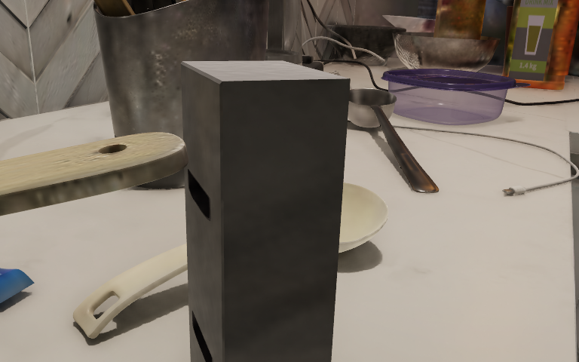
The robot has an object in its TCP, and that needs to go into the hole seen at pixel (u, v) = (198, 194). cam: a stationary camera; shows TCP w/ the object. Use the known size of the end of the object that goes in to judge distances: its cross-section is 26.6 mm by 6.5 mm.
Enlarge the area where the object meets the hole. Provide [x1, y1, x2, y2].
[0, 20, 320, 340]
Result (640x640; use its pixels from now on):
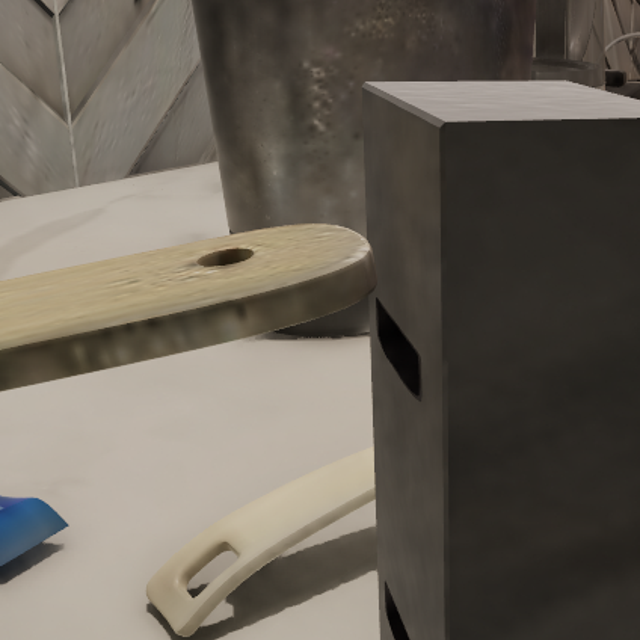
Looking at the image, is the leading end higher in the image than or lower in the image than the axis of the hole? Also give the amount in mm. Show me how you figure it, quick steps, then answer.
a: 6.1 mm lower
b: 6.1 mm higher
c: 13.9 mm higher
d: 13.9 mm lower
Leading end at (368, 255), hole at (397, 349)
Gap along the axis ≈ 6.0 mm
Pushed straight in, it lands at (412, 252)
Its miss has a component of 95.2 px toward the top of the picture
Scale that way ≈ 6.84 px/mm
Offset = 95.2 / 6.84 = 13.9 mm
=> c
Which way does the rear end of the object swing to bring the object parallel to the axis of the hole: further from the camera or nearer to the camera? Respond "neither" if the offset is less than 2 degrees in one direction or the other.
neither
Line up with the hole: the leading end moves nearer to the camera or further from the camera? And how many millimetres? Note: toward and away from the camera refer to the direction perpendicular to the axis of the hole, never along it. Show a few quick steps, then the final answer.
Leading end at (368, 255), hole at (397, 349)
Gap along the axis ≈ 6.0 mm
Pushed straight in, it lands at (412, 252)
Its miss has a component of 23.9 px nearer to the camera
Scale that way ≈ 1.47 px/mm
Offset = 23.9 / 1.47 = 16.3 mm
=> 16.3 mm further
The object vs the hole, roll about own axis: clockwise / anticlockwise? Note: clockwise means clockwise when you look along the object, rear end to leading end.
Clockwise
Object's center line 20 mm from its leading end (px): (219, 289)
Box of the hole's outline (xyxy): [377, 304, 419, 395]
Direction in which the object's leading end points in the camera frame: [0.89, -0.25, 0.37]
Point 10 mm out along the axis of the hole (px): (331, 356)
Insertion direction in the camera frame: [0.92, -0.09, 0.37]
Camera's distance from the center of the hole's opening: 16.2 cm
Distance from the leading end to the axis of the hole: 21.4 mm
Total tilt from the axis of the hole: 9 degrees
